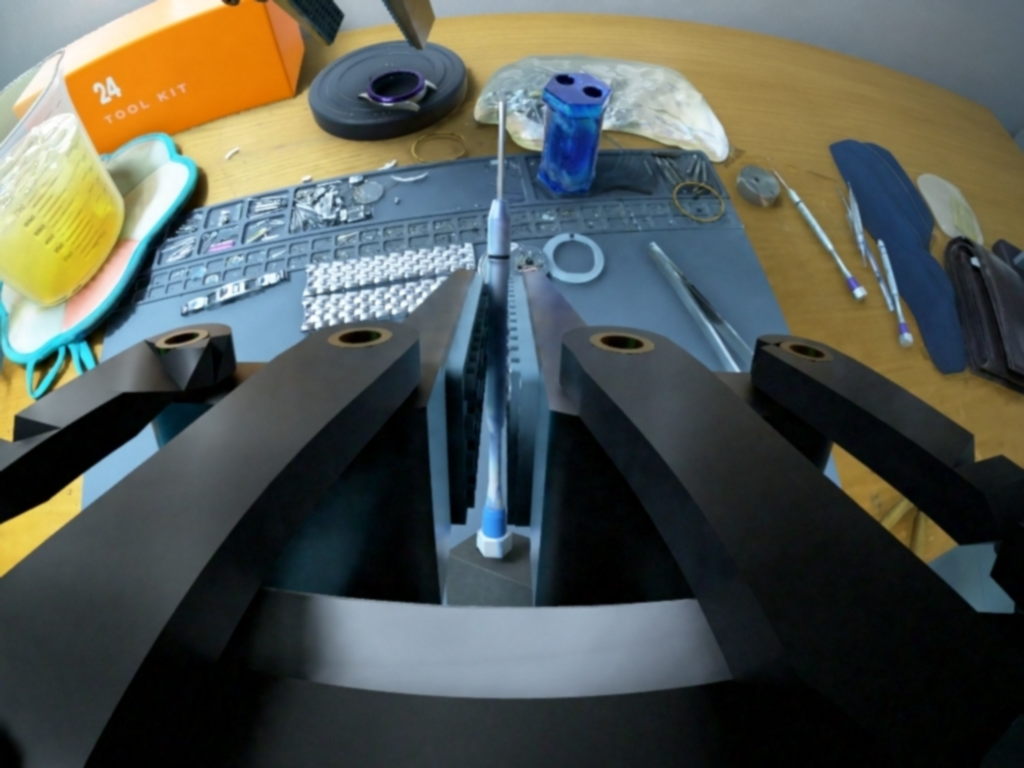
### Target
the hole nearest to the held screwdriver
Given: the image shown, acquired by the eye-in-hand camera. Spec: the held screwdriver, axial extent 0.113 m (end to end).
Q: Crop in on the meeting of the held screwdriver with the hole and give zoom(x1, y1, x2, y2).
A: zoom(360, 420, 560, 620)
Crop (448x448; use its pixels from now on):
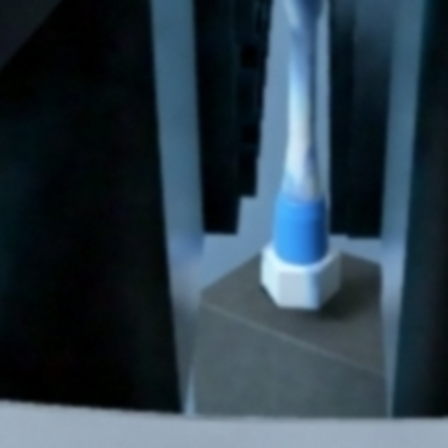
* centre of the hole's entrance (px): (299, 289)
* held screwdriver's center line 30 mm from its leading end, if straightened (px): (304, 62)
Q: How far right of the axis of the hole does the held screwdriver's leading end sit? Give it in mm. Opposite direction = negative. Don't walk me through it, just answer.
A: 0.2
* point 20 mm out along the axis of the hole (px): (301, 151)
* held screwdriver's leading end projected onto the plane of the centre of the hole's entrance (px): (300, 317)
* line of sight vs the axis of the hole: 59°
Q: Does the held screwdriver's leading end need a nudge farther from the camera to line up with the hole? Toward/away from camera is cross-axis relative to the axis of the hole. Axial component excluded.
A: yes
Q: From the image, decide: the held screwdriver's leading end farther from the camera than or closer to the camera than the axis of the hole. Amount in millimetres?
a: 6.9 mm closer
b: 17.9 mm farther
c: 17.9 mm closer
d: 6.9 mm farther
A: a
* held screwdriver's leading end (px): (300, 288)
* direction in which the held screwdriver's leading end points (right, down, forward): [-0.03, 0.94, 0.33]
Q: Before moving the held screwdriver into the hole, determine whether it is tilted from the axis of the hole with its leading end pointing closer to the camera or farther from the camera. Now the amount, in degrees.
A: farther, 8°
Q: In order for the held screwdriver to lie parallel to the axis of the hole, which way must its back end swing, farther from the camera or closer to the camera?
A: farther
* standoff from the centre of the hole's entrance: 4.3 mm
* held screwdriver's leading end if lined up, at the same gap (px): (299, 261)
